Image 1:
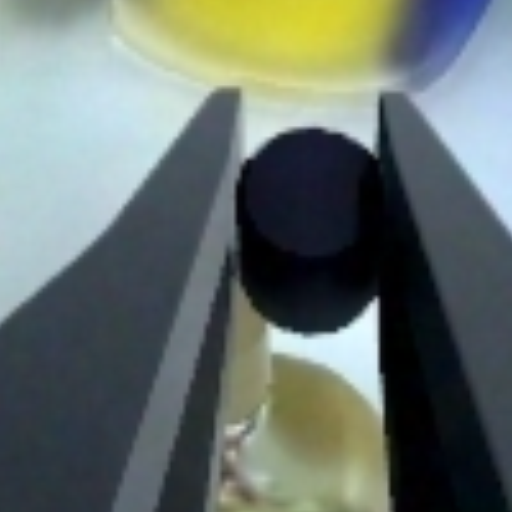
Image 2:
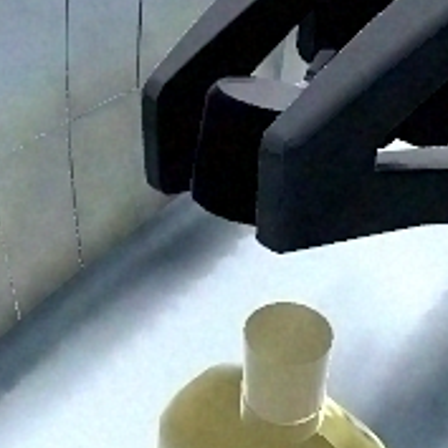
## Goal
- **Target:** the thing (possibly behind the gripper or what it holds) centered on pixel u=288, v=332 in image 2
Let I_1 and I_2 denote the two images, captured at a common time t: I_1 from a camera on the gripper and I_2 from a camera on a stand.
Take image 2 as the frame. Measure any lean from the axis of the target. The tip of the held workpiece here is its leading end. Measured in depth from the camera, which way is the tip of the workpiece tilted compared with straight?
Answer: Toward the camera
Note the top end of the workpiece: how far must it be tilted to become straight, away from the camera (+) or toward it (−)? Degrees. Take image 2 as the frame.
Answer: -9°
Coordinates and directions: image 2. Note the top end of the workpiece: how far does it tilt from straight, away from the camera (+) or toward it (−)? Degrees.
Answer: 9°
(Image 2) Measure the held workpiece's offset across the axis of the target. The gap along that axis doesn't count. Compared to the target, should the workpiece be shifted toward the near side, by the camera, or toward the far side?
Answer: Toward the near side, 9 mm.
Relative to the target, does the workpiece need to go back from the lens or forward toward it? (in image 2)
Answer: Forward toward the lens, 9 mm.
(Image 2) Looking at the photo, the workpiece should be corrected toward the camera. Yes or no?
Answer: Yes
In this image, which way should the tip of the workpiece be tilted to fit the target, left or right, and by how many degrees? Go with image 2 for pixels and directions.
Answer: Right, 6 degrees
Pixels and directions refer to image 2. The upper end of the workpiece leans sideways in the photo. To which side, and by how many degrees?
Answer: Right, 6°
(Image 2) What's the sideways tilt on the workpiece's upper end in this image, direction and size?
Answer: Right, 6°
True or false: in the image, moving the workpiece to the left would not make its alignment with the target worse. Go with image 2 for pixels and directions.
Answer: False
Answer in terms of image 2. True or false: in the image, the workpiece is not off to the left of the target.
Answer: False
